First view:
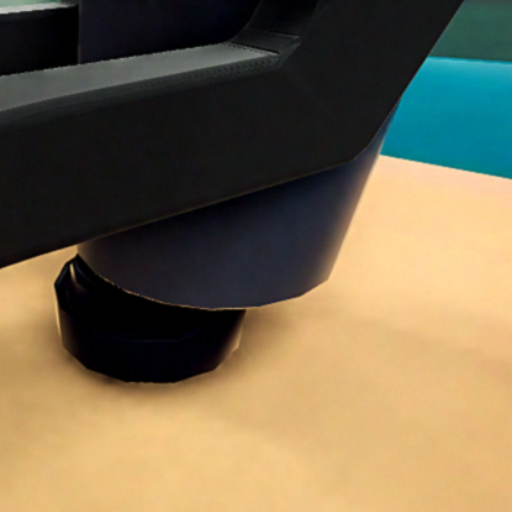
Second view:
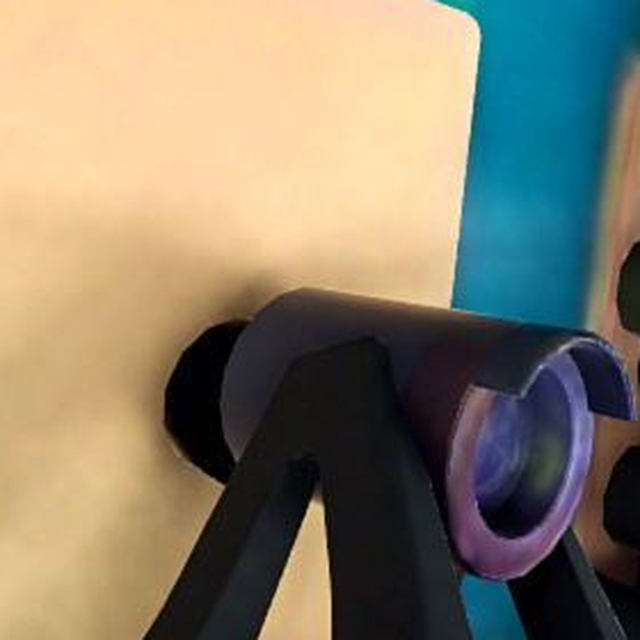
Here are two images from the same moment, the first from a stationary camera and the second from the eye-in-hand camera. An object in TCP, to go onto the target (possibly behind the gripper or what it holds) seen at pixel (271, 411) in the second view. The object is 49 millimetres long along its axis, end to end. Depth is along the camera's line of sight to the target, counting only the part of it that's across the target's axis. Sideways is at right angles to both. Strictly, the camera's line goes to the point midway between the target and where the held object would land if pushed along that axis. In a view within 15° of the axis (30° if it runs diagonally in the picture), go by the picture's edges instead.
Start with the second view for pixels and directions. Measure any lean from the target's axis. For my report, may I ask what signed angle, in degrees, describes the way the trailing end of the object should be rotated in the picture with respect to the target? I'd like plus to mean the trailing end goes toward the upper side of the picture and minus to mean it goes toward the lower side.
-4°

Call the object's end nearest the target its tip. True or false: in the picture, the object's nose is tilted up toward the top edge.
False

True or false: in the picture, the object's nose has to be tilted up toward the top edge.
True

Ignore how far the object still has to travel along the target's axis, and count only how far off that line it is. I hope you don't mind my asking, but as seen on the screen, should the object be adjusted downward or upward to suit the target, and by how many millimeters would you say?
Downward, 5.5 mm

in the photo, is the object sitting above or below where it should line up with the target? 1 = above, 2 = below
1

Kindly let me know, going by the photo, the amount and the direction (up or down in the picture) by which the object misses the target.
Up, 5.5 mm

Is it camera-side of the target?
No.

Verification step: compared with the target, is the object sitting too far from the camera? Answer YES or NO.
YES

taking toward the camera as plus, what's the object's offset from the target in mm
-1.8 mm
